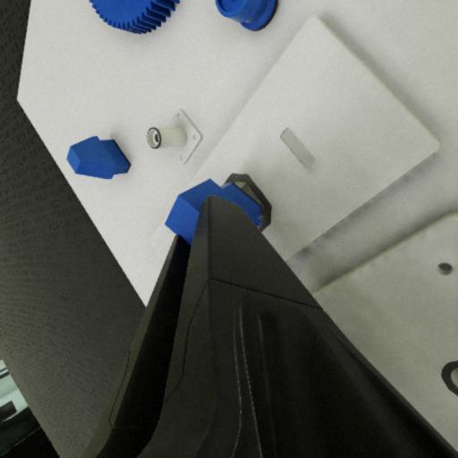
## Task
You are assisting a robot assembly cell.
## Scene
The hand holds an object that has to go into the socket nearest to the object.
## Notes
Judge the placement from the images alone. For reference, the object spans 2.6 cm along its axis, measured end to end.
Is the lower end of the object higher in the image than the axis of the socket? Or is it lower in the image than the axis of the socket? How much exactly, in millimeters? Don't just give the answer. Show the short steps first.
Leading end at (241, 202), socket at (246, 202)
Gap along the axis ≈ 7.5 mm
Pushed straight in, it lands at (253, 198)
Its miss has a component of 2.1 px toward the top of the picture
Scale that way ≈ 2.74 px/mm
Offset = 2.1 / 2.74 = 0.8 mm
Final answer: higher, 0.8 mm

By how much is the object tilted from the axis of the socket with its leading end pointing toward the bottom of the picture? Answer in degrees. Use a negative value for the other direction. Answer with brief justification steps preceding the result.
Leading end at (241, 202)
10 mm back along its center line: (227, 212)
If it were straight, that would be at (223, 208)
The difference has a component of 5.7 px toward the bottom of the picture
At about 3.15 px/mm, that's 5.7 / 3.15 = 1.8 mm
Its back end leans asin(1.8 / 10) = 10° that way, so its leading end points toward the top of the picture
Final answer: -10

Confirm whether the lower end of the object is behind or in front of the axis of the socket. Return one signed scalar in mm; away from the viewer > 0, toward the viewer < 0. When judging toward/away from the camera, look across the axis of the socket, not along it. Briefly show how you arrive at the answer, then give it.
Leading end at (241, 202), socket at (246, 202)
Gap along the axis ≈ 7.5 mm
Pushed straight in, it lands at (253, 198)
Its miss has a component of 7.7 px toward the viewer
Scale that way ≈ 2.25 px/mm
Offset = 7.7 / 2.25 = 3.4 mm
Final answer: -3.4

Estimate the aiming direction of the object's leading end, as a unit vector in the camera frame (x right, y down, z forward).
[0.48, -0.40, 0.78]
